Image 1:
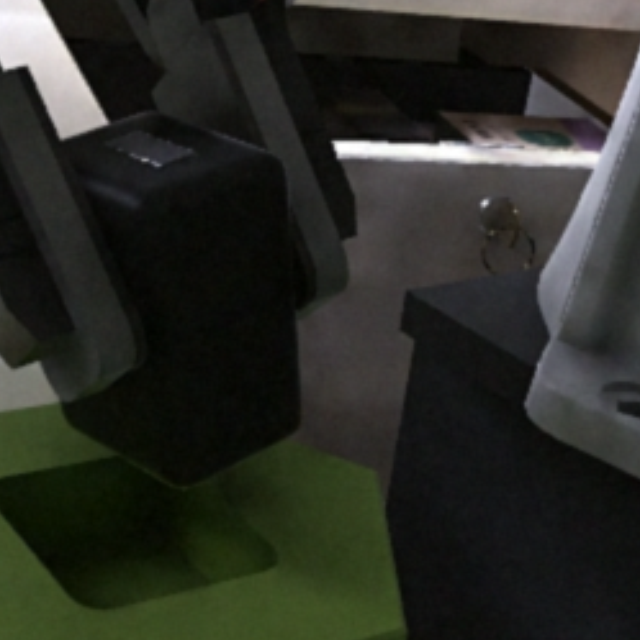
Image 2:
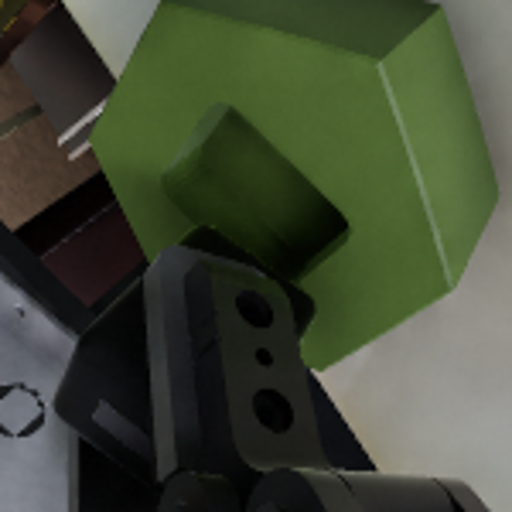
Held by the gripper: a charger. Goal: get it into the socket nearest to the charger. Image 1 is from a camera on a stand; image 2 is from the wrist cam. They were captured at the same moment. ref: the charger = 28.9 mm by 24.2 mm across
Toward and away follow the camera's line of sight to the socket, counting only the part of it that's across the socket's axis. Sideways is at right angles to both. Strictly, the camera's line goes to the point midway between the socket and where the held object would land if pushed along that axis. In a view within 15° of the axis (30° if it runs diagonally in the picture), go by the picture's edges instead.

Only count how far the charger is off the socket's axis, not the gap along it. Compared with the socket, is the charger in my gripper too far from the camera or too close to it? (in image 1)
It's too far from the camera.
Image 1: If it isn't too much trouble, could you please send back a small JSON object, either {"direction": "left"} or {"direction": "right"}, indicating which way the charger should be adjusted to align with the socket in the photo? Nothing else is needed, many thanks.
{"direction": "left"}
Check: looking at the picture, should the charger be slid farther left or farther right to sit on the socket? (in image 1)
Farther left
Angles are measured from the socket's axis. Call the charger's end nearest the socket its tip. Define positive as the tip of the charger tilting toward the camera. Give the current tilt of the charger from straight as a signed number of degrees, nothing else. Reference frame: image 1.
-3
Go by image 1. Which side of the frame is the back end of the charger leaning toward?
Left
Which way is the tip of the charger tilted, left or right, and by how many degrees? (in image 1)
Right, 10 degrees
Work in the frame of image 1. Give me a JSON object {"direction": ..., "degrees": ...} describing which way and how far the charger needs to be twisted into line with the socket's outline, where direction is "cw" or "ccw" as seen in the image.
{"direction": "cw", "degrees": 10}
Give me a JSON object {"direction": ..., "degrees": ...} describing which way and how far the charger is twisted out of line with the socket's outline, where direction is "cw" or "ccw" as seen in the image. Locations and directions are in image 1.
{"direction": "ccw", "degrees": 10}
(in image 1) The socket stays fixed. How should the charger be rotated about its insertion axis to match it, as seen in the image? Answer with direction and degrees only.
clockwise 10 degrees
